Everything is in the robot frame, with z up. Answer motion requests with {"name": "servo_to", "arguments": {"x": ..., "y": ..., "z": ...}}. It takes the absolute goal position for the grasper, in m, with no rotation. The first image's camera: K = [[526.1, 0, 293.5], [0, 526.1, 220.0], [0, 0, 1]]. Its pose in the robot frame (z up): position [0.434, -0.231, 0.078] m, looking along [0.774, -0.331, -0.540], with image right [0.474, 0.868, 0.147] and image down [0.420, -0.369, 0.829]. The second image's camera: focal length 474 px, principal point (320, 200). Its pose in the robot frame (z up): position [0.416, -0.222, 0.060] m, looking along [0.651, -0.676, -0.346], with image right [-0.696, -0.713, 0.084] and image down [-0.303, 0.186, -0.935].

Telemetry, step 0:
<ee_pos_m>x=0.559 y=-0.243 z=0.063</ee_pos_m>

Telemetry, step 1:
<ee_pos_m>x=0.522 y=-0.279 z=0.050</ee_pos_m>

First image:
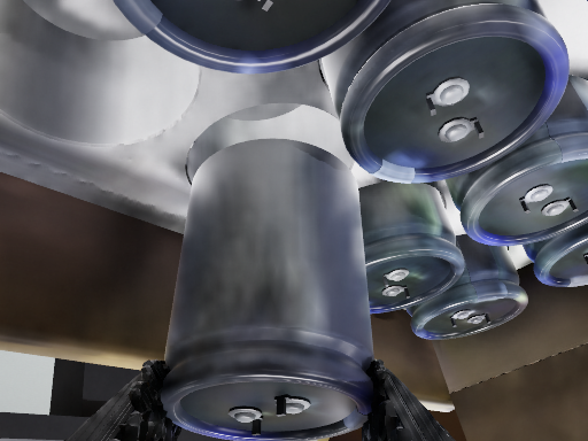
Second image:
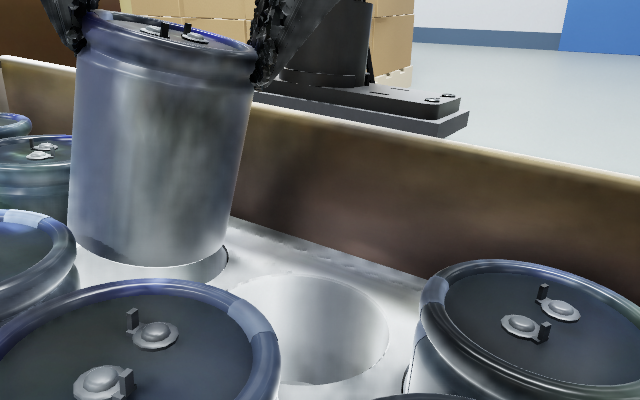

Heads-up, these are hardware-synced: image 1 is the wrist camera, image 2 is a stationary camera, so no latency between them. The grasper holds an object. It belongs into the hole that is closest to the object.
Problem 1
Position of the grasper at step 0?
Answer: x=0.559 y=-0.243 z=0.063

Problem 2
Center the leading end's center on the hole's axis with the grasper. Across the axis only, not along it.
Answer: {"name": "servo_to", "arguments": {"x": 0.520, "y": -0.278, "z": 0.050}}
